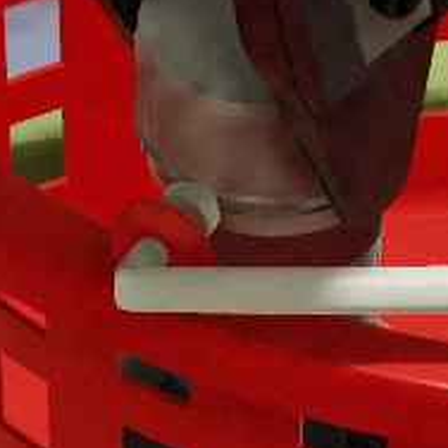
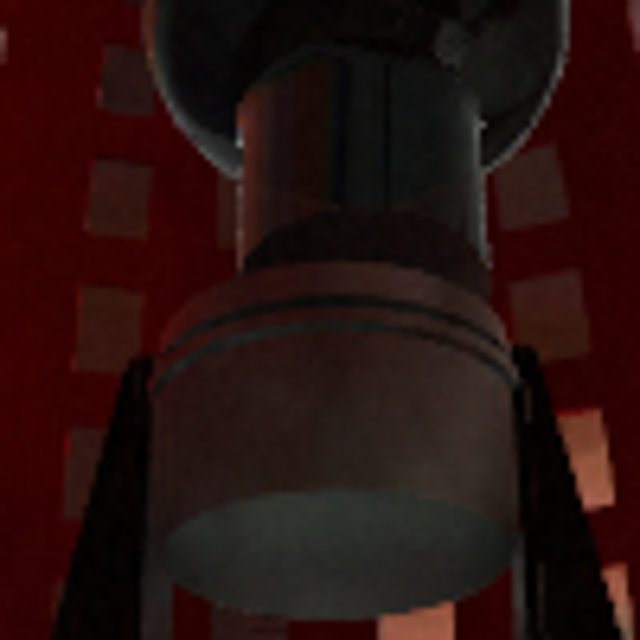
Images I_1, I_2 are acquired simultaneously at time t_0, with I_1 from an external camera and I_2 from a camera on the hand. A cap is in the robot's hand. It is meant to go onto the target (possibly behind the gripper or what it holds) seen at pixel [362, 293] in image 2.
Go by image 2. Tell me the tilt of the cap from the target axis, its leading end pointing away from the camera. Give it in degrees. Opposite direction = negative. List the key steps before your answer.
If it were straight, the cap would be seen about 53° from end-on
It's seen about 61° from end-on
Its tail end leans 61 - 53 = 8° further from the camera, so its leading end points nearer to the camera
Answer: -8
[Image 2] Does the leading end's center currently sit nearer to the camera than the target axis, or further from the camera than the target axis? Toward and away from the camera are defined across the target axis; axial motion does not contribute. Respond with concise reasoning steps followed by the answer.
Image 2: leading end at (333, 348), target at (362, 293)
Image 1: leading end at (280, 144), target at (280, 212)
Let g be the gap along the axis, d the offset away from image 2's camera, and s the offset to the right in image 2
s ≈ -2.5 mm
In image 2 it looks 4.5 mm out along the axis: 0.78 g + 0.62 d + 0.01 s = 4.5
In image 1 it looks 7.3 mm out along the axis: 0.78 g - 0.41 d - 0.47 s = 7.3
Solving: g = 7.0 mm, d = -1.6 mm
Answer: nearer
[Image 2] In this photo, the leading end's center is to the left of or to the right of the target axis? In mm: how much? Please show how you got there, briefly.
Leading end at (333, 348), target at (362, 293)
Gap along the axis ≈ 7.0 mm
Pushed straight on, it lands at (333, 282)
Its miss has a component of 29.3 px to the left
Scale that way ≈ 11.76 px/mm
Offset = 29.3 / 11.76 = 2.5 mm
Answer: 2.5 mm left
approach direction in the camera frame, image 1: [-0.04, 0.79, 0.62]
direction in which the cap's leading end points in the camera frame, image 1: [0.06, 0.72, 0.69]
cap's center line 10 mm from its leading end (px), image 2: (335, 459)
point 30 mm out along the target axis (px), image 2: (367, 605)
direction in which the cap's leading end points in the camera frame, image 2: [0.01, -0.90, 0.43]
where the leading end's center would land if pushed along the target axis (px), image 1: (277, 195)
